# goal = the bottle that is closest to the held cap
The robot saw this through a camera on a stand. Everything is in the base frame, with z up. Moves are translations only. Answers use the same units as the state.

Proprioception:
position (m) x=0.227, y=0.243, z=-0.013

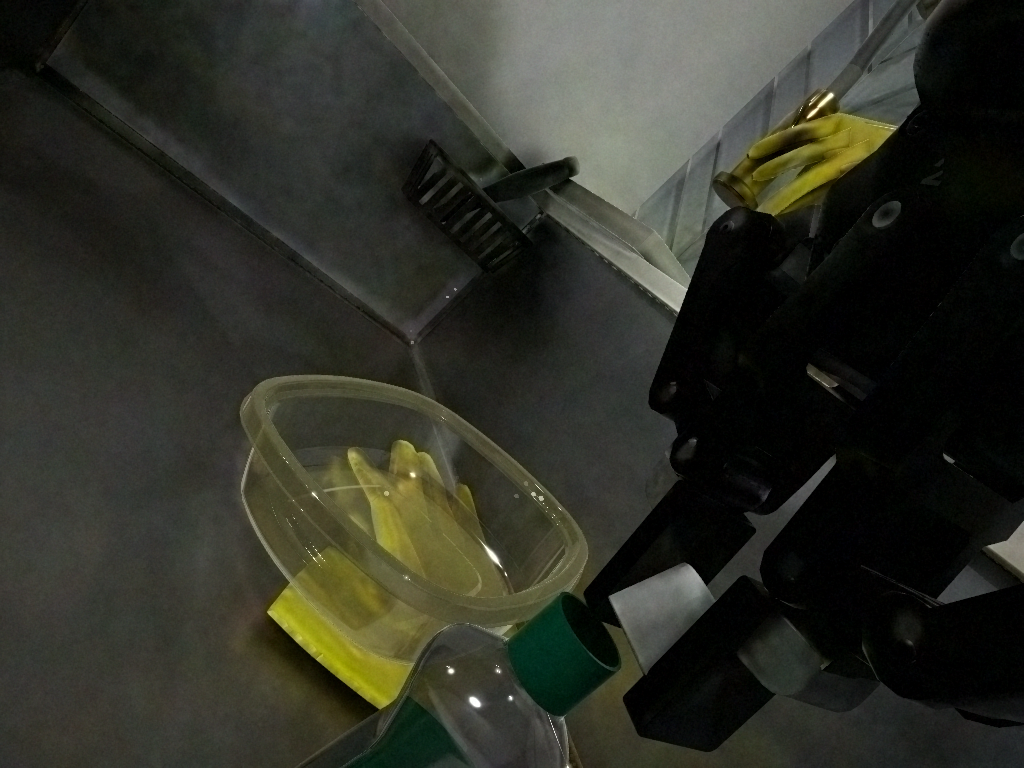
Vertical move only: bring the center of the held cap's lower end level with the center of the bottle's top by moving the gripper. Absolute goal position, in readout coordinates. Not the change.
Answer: x=0.227, y=0.243, z=-0.019
